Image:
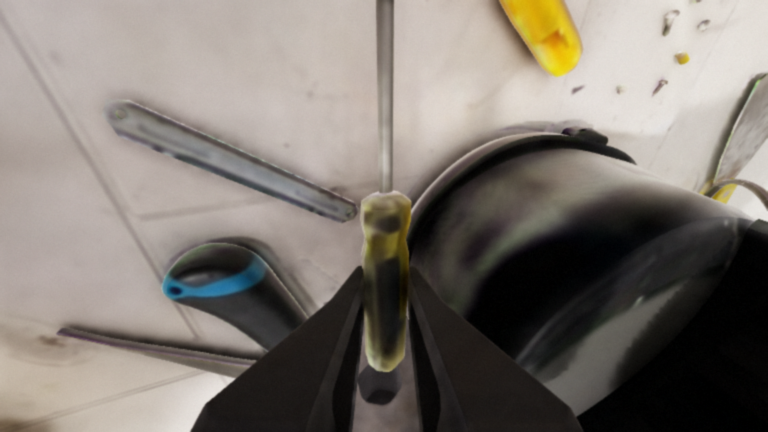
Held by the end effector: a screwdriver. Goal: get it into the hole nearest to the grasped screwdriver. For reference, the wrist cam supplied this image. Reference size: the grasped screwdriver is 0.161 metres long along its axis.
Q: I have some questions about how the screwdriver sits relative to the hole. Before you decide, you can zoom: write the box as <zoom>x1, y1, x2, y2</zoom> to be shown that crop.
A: <zoom>290, 240, 480, 430</zoom>
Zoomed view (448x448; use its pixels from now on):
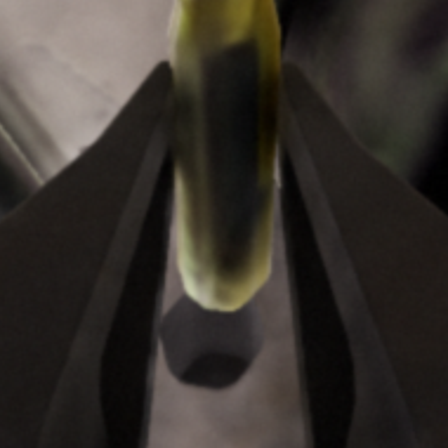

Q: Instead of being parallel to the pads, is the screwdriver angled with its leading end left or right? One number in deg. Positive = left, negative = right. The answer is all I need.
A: 0

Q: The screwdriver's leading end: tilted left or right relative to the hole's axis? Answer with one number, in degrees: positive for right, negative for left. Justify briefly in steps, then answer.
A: Leading end at (224, 285)
50 mm back along its center line: (223, 94)
If it were straight, that would be at (219, 121)
The difference has a component of 5.7 px right
At about 5.54 px/mm, that's 5.7 / 5.54 = 1.0 mm
Its rear end leans asin(1.0 / 50) = 1° that way, so its leading end points left
So: -1

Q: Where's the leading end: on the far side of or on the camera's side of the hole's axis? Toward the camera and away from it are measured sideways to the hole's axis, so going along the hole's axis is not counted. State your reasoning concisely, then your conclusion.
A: Leading end at (224, 285), hole at (212, 330)
Gap along the axis ≈ 13.0 mm
Pushed straight in, it lands at (225, 318)
Its miss has a component of 11.6 px away from the camera
Scale that way ≈ 4.61 px/mm
Offset = 11.6 / 4.61 = 2.5 mm
So: Far side

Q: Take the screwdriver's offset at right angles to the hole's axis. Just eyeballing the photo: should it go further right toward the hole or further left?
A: It should go further left.

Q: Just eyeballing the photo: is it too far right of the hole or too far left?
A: It's too far right.

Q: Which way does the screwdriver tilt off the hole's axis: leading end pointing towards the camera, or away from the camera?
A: Towards

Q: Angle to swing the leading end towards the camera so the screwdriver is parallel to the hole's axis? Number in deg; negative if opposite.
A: -8

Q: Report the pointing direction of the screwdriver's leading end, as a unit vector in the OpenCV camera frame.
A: [0.00, 0.92, 0.38]

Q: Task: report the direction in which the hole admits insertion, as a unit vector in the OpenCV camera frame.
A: [0.02, 0.86, 0.51]
